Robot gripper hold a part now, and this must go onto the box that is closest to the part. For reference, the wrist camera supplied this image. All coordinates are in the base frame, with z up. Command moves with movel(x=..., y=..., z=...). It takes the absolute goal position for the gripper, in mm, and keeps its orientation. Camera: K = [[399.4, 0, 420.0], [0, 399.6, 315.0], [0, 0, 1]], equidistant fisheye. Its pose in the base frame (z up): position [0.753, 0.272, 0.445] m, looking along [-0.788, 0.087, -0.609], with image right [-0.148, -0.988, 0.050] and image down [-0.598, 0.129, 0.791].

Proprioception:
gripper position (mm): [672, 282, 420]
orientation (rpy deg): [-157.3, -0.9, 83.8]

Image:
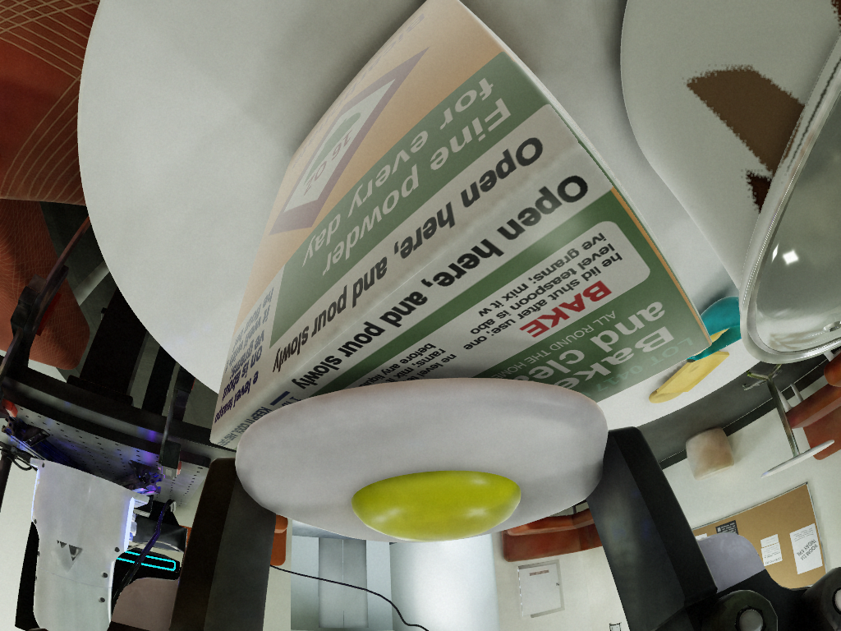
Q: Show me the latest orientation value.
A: [-157.3, -0.9, 83.8]
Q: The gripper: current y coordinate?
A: 282 mm
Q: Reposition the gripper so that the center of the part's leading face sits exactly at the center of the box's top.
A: movel(x=685, y=281, z=412)
